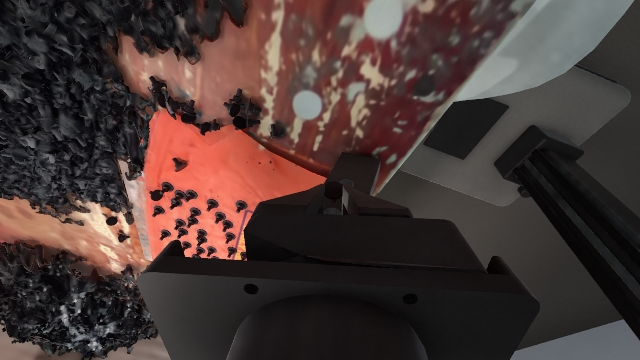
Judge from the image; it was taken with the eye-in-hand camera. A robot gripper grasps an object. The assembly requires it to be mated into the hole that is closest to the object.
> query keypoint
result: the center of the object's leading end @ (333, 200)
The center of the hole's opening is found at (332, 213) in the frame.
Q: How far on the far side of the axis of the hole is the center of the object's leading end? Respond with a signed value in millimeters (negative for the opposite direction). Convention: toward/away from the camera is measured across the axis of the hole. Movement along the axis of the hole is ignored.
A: -2.2
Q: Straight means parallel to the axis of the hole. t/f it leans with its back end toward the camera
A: true
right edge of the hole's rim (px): (340, 214)
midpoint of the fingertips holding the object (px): (333, 192)
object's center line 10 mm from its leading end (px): (333, 192)
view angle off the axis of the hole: 44.1 deg
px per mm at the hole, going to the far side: 1.0
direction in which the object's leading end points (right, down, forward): [0.02, 0.64, 0.77]
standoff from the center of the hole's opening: 14.9 mm
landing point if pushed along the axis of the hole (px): (332, 216)
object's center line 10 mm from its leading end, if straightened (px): (333, 189)
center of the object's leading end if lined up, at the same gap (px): (333, 198)
